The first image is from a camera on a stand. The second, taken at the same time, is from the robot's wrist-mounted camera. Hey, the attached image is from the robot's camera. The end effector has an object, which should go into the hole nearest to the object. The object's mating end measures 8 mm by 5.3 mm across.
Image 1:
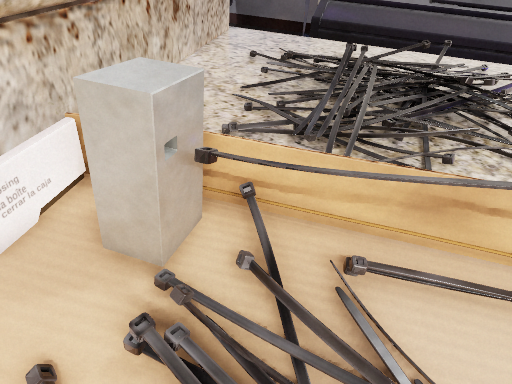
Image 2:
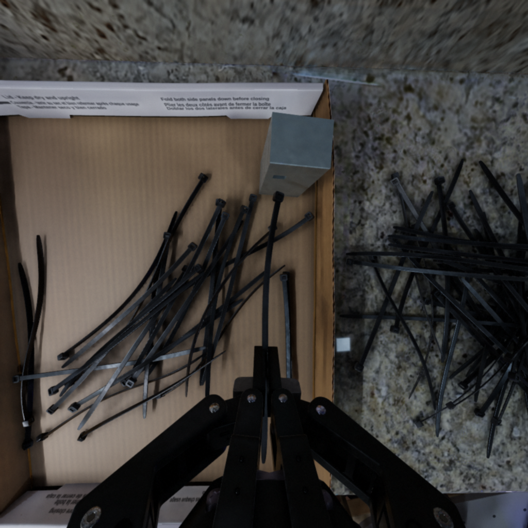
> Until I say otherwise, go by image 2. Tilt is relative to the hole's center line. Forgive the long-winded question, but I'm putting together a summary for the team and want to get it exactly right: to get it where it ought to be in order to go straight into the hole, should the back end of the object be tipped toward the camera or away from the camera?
Away
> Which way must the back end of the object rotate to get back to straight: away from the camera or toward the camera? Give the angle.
Away from the camera, 7°
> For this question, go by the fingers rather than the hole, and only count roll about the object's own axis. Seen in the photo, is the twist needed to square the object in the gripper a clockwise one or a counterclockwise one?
It's a counterclockwise twist.
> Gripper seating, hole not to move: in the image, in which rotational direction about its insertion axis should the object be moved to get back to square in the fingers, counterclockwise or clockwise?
Counterclockwise
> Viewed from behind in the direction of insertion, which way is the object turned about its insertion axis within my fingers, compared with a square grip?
Clockwise
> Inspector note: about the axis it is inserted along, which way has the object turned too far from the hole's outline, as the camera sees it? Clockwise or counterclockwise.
clockwise
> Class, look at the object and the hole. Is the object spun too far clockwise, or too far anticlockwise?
clockwise
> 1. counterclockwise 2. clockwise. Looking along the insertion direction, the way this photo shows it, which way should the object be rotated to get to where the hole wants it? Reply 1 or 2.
1
